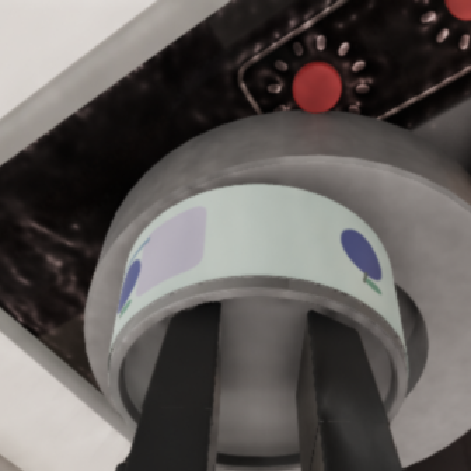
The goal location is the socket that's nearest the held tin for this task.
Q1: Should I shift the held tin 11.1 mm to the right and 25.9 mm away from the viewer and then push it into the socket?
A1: Not yet. Tilt the held tin's back end 7 degrees toward the viewer, pivoting on its leading end. Then make that move, and guide it straight in.
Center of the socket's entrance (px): (302,358)
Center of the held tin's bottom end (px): (258,295)
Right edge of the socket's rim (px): (427,356)
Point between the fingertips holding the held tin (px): (261,351)
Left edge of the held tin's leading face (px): (126,298)
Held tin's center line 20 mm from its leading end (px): (257,359)
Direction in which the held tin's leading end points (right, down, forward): [0.01, -0.76, 0.64]
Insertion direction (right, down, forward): [0.02, -0.69, 0.73]
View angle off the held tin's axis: 45 degrees
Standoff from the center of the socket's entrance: 5.2 mm
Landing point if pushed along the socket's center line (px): (258,282)
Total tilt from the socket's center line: 7 degrees
